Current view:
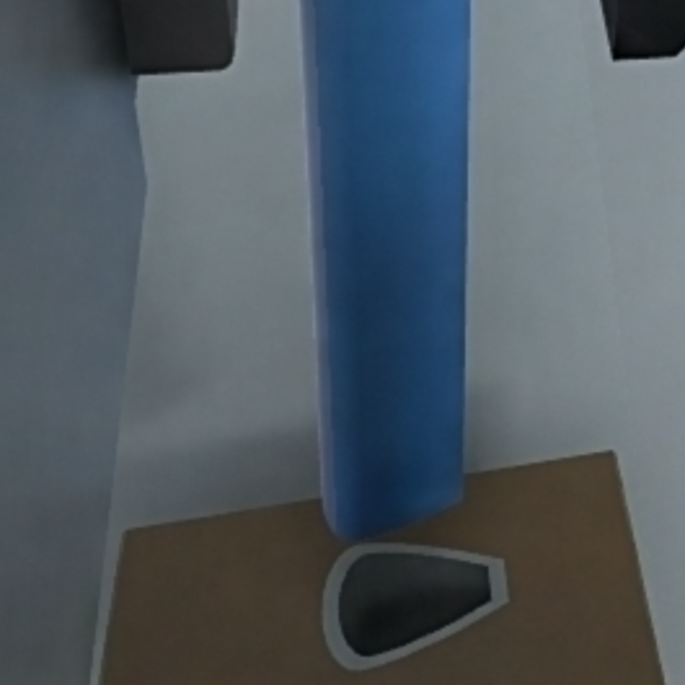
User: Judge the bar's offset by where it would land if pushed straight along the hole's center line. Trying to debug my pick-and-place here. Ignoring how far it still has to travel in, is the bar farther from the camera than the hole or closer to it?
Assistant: Closer

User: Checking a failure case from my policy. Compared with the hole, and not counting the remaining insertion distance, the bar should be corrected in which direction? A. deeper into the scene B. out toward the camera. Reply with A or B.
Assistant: A

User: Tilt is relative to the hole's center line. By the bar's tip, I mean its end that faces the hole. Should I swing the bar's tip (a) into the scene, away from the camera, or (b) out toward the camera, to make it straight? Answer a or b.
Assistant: b

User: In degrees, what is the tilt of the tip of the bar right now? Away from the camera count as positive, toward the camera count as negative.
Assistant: +14°

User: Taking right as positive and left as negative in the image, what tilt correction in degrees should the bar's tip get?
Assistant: 4°
